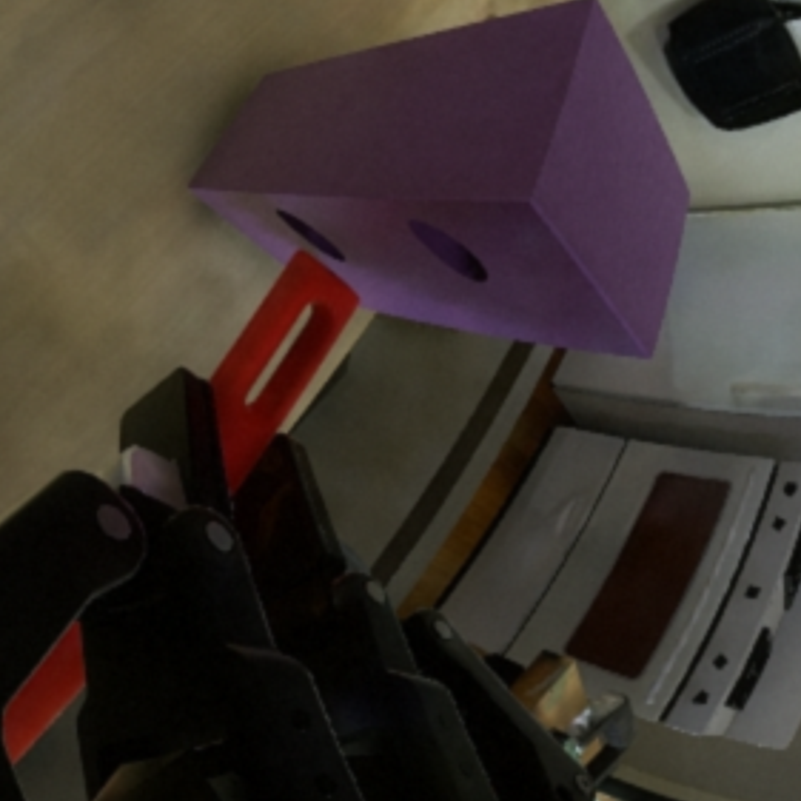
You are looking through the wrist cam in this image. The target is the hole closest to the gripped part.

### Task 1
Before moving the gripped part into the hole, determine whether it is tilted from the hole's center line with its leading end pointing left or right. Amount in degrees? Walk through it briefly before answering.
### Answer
Leading end at (334, 272)
50 mm back along its center line: (209, 456)
If it were straight, that would be at (224, 465)
The difference has a component of 17.6 px left
At about 4.79 px/mm, that's 17.6 / 4.79 = 3.7 mm
Its tail end leans asin(3.7 / 50) = 4° that way, so its leading end points right
Answer: 4° right
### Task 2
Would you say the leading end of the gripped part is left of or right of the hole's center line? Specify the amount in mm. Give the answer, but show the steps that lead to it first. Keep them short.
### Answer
Leading end at (334, 272), hole at (312, 237)
Gap along the axis ≈ 6.6 mm
Pushed straight in, it lands at (347, 248)
Its miss has a component of 35.6 px right
Scale that way ≈ 4.27 px/mm
Offset = 35.6 / 4.27 = 8.3 mm
Answer: 8.3 mm right
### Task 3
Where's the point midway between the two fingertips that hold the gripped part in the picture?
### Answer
(212, 433)
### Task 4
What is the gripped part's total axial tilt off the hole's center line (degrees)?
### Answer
4
